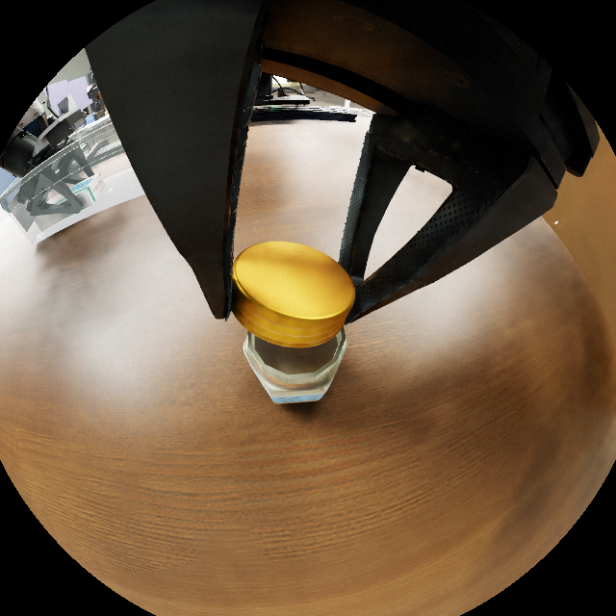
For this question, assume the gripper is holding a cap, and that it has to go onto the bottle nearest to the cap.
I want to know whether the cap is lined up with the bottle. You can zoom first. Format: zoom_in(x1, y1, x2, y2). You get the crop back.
zoom_in(160, 230, 360, 430)
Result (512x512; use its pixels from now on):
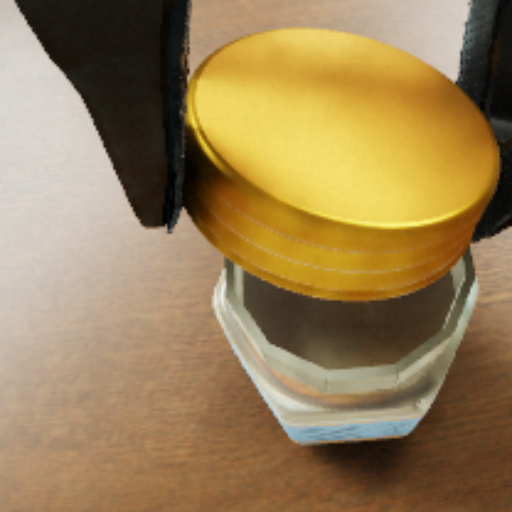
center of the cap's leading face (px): (329, 176)
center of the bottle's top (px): (349, 256)
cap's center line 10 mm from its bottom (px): (347, 117)
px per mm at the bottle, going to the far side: 6.6
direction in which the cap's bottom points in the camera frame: [-0.27, 0.69, 0.67]
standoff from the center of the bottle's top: 7.3 mm
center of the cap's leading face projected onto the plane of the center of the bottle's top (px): (329, 203)

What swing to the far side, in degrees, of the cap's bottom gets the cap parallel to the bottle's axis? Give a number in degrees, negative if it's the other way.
15

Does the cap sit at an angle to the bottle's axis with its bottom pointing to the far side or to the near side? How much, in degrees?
near side, 15 deg

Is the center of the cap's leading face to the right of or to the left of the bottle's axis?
left

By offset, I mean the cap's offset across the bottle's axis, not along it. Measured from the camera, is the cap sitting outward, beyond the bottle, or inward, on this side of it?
Outward

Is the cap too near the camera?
No
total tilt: 19 deg
